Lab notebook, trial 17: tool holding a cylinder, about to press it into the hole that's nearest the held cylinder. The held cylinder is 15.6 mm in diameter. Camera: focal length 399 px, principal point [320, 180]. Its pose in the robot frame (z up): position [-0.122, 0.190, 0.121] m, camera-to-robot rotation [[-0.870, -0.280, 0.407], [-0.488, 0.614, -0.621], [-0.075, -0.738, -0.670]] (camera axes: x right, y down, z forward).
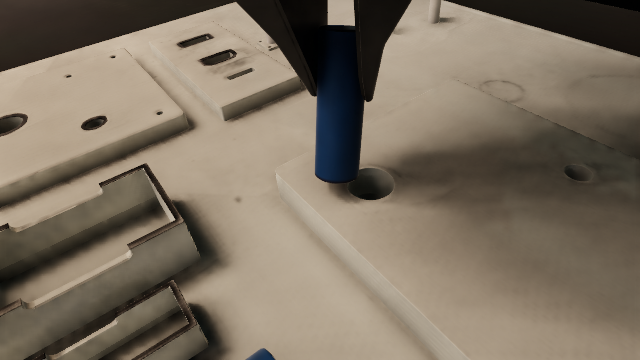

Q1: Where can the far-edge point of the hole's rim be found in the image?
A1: [369, 167]
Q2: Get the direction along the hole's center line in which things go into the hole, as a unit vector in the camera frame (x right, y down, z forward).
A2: [0.08, 0.74, 0.67]
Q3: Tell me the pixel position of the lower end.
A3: [336, 174]
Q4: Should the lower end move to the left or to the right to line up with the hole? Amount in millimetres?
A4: 12.1 mm right
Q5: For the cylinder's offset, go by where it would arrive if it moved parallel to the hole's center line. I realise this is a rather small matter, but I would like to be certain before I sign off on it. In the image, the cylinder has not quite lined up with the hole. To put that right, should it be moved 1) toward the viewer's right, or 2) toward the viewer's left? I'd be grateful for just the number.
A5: 1
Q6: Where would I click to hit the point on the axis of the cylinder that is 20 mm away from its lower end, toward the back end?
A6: [339, 120]
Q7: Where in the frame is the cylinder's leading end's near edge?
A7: [336, 184]
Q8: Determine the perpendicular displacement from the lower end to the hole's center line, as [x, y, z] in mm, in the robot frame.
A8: [-9.9, -7.2, 0.0]
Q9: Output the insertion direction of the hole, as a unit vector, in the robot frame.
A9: [0.00, 0.00, -1.00]
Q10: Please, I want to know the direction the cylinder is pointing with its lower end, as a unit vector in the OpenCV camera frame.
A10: [-0.03, 0.90, 0.44]
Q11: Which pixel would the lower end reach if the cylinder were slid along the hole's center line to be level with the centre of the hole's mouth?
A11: [337, 187]
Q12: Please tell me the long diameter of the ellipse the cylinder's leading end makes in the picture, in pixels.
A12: 44
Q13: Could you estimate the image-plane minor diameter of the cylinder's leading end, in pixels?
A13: 19
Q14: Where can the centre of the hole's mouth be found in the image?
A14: [370, 183]
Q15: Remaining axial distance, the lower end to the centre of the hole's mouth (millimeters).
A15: 6.3 mm
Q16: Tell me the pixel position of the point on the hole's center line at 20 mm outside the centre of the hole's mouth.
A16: [371, 138]
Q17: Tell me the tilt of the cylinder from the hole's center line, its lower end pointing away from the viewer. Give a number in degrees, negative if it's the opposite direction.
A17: -16
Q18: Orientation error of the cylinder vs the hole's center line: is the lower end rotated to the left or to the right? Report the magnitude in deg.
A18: 5° left
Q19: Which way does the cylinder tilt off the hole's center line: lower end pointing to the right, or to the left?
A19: left
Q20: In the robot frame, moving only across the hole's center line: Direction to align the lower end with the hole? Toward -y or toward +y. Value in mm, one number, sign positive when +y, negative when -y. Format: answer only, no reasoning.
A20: -7.2
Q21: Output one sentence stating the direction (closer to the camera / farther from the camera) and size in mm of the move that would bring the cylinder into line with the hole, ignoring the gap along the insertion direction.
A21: Move it 2.0 mm farther from the camera.
